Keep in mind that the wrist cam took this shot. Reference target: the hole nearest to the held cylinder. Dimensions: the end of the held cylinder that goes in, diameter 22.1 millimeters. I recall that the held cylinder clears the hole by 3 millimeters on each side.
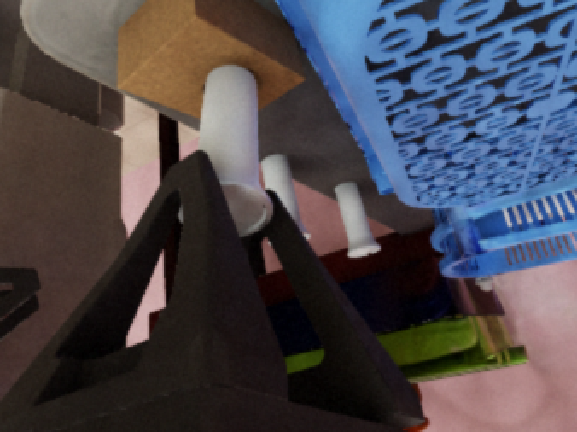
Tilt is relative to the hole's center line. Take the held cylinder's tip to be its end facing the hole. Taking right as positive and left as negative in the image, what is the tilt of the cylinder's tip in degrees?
7°
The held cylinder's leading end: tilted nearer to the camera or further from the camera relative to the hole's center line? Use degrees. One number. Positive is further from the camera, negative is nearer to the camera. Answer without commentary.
15
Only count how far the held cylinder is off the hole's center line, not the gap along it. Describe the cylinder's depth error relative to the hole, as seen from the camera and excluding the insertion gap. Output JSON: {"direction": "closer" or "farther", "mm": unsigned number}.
{"direction": "closer", "mm": 9}
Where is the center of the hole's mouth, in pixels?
(233, 87)
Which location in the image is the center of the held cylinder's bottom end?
(231, 84)
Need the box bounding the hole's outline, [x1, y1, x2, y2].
[202, 67, 263, 105]
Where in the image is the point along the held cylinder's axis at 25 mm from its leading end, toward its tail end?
(229, 125)
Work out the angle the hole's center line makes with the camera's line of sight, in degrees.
54°
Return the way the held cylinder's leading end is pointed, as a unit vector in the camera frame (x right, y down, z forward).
[-0.04, -0.70, 0.72]
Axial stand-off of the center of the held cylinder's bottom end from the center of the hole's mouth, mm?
5 mm
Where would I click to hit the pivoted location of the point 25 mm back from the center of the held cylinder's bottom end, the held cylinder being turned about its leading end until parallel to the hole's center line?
(238, 133)
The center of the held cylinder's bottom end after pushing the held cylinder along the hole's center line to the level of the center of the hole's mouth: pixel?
(229, 76)
